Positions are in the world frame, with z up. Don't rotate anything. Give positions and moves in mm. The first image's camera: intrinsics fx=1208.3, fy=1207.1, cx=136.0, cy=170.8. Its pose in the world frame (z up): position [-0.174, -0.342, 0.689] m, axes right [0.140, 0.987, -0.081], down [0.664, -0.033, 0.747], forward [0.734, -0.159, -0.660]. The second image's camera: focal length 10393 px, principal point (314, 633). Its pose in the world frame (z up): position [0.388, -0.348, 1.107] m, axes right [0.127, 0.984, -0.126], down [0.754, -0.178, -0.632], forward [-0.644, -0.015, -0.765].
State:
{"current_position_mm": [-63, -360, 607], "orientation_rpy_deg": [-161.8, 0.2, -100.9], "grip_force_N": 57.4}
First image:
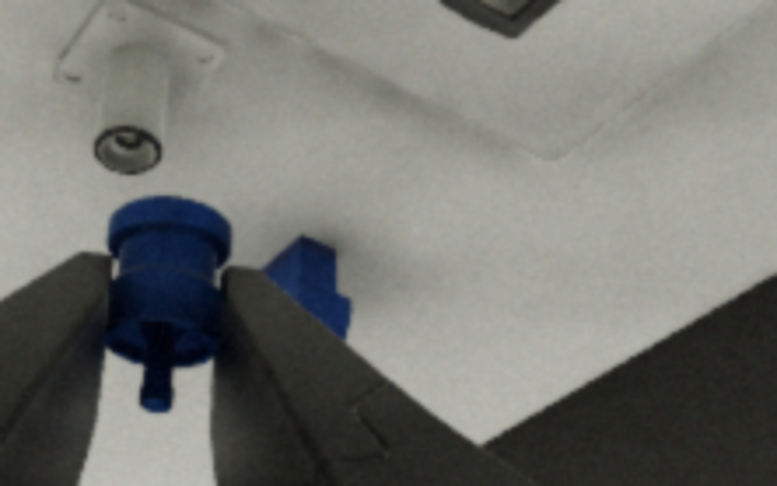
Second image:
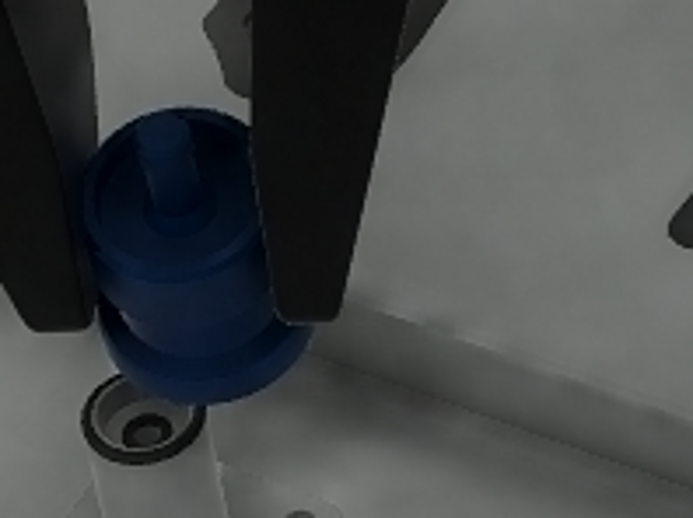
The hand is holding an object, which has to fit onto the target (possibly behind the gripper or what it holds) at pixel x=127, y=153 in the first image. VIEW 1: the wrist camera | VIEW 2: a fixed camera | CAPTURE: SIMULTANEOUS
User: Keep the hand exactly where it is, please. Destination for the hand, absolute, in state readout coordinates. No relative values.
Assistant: [-63, -360, 607]

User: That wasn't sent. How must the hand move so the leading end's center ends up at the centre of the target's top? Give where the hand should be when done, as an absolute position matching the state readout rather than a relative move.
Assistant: [-65, -366, 597]
